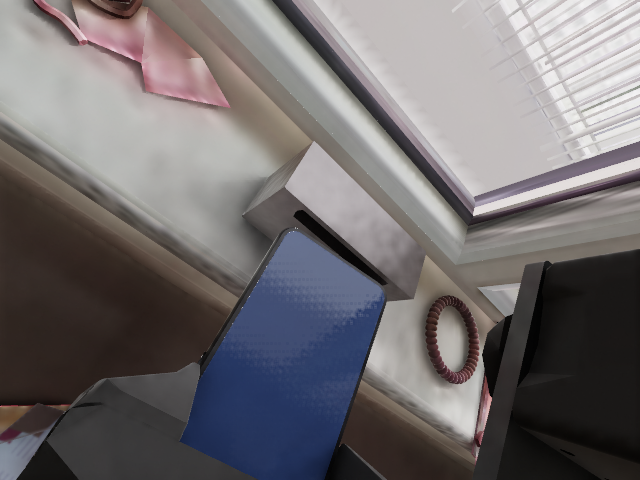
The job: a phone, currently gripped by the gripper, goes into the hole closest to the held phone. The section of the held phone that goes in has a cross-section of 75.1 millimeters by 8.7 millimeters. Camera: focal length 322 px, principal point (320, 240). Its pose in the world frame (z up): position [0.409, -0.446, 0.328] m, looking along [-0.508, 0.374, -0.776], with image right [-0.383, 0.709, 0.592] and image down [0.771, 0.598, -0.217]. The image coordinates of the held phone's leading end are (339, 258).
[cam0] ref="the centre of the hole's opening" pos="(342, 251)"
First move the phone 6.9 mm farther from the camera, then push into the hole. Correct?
No. Twist the phone 12° clockwise, as seen from its back end. Then make that move, and push it straight in.

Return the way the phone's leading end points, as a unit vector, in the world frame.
[-1.00, 0.02, -0.01]

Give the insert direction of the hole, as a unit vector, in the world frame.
[-1.00, 0.00, 0.00]

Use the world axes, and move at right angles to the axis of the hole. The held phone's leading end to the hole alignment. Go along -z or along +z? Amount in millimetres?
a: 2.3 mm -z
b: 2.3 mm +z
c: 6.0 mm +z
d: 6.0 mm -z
d

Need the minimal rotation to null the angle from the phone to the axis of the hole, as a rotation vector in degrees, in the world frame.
[0, 0, 1]
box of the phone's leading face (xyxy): [293, 226, 383, 288]
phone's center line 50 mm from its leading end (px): (303, 336)
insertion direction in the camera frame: [0.38, -0.77, 0.51]
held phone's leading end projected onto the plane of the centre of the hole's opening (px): (345, 245)
